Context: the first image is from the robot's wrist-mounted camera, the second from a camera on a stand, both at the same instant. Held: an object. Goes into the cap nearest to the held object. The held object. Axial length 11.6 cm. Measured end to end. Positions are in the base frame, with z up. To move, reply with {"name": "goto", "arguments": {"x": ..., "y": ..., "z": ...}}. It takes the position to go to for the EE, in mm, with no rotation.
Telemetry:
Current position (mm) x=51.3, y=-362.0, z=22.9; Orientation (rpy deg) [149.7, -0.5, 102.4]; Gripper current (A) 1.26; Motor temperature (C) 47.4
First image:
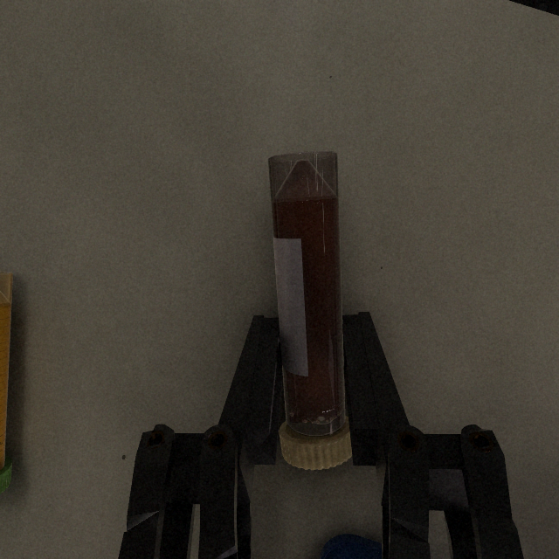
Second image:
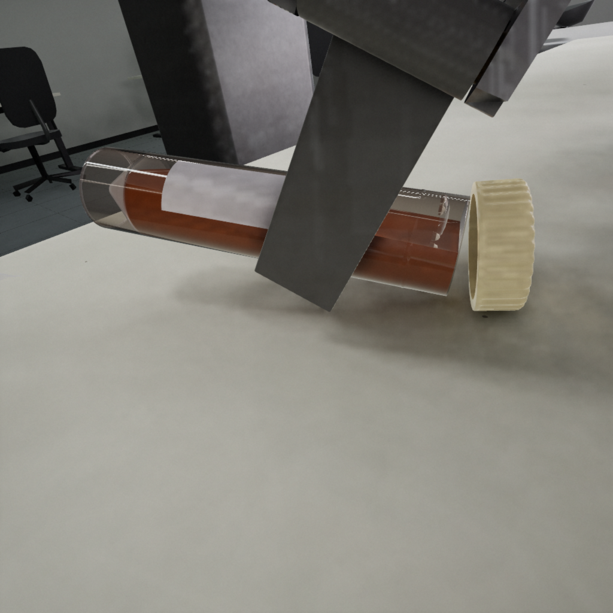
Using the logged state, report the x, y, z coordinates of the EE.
x=51.3, y=-362.0, z=22.9

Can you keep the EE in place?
{"name": "goto", "arguments": {"x": 51.3, "y": -362.0, "z": 22.9}}
